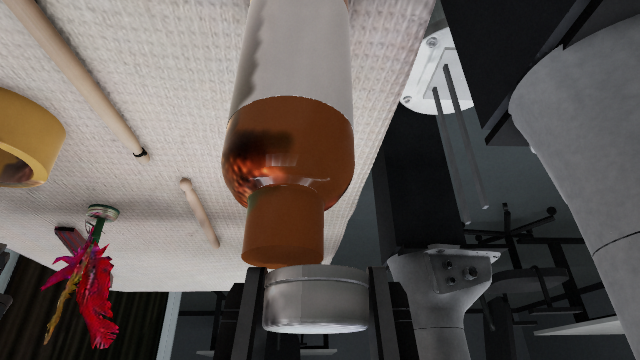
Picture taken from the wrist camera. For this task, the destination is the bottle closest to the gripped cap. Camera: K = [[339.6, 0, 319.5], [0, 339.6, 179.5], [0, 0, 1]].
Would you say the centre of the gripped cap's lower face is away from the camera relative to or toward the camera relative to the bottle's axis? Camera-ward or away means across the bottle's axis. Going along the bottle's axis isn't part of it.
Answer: toward
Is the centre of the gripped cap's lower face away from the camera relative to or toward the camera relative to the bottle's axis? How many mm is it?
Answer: 4 mm toward
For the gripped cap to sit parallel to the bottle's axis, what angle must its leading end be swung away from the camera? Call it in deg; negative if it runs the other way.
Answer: 1.5
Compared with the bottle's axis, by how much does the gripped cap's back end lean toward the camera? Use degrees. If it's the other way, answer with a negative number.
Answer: -1.5
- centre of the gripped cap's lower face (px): [317, 277]
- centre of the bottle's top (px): [282, 258]
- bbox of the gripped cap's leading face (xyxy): [265, 264, 368, 287]
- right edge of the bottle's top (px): [323, 258]
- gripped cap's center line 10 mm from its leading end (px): [317, 303]
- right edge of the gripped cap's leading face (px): [368, 277]
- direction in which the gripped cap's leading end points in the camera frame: [0.00, -0.88, 0.48]
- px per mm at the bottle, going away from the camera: 0.7
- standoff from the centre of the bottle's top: 9 mm
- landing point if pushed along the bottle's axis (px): [316, 255]
